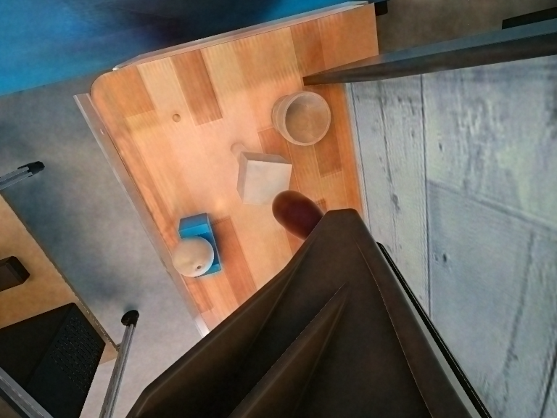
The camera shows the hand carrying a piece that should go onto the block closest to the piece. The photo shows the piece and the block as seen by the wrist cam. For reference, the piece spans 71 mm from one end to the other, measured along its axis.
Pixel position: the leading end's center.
(285, 204)

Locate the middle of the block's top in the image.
(267, 184)

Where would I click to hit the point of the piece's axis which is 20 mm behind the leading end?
(300, 216)

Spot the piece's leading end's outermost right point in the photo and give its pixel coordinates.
(299, 202)

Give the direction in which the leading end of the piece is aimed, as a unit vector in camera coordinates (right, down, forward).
[-0.33, -0.30, 0.90]

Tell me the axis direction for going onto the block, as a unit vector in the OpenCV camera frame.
[-0.26, -0.36, 0.90]

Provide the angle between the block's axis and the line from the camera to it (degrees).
21

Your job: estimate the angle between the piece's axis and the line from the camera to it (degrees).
27

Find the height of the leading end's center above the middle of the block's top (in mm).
30.7

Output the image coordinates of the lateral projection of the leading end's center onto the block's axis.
(281, 200)

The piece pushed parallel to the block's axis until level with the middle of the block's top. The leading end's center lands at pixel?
(271, 187)

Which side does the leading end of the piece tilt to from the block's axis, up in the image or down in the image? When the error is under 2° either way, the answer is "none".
down

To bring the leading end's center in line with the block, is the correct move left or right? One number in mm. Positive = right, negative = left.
-2.4

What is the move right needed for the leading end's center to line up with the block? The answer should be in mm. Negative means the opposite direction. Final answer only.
-2.4

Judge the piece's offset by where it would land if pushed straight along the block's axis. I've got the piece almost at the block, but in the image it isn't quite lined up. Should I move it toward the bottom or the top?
top
